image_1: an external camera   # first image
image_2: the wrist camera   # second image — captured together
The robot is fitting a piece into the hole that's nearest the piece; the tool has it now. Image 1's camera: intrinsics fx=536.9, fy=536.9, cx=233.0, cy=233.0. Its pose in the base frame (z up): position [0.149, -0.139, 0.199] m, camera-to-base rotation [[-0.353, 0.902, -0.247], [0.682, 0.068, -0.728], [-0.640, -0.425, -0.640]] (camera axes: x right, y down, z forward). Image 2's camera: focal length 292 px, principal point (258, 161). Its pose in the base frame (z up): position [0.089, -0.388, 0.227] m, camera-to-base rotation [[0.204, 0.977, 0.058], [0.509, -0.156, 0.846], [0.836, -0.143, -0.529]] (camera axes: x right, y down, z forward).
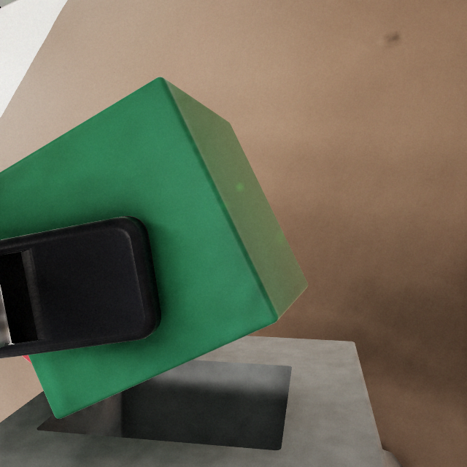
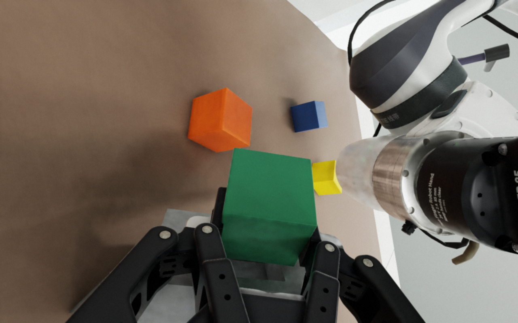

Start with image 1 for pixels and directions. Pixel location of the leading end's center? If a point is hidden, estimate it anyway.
(201, 344)
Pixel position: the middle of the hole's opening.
(184, 392)
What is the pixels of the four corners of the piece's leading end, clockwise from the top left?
(54, 422), (153, 358), (310, 286), (279, 321)
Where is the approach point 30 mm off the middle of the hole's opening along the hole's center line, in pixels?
(184, 271)
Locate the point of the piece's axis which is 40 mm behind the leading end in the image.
(127, 184)
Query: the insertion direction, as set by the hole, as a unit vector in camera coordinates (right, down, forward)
[-0.01, 1.00, 0.08]
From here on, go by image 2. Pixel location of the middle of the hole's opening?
(241, 251)
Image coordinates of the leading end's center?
(258, 228)
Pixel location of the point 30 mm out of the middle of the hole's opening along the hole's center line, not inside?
(250, 211)
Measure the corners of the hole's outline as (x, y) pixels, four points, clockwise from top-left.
(205, 226), (272, 234), (285, 281), (200, 273)
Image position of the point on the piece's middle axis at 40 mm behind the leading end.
(269, 191)
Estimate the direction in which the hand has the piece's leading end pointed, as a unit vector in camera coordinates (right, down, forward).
[-0.16, 0.69, 0.71]
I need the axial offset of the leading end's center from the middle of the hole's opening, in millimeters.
15.0 mm
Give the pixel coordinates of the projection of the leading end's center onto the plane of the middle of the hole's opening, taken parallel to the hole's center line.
(253, 247)
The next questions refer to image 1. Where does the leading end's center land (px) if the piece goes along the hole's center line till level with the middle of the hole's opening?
(200, 409)
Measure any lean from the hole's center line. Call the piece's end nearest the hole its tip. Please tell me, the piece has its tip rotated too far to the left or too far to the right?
Too far to the right.
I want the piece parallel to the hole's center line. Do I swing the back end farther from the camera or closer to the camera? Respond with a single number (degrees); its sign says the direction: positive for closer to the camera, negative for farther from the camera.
+12
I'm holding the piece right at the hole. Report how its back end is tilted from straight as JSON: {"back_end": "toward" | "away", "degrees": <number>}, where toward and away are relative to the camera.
{"back_end": "away", "degrees": 12}
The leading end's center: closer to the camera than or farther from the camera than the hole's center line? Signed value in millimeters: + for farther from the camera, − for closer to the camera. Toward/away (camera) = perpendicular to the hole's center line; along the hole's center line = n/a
-10.2
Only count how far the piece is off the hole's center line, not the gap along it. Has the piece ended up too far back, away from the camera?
No
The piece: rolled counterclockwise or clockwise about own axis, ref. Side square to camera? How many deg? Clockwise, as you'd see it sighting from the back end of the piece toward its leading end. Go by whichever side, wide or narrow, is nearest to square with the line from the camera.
clockwise, 22°
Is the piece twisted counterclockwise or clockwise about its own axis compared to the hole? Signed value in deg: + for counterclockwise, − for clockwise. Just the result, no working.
-5
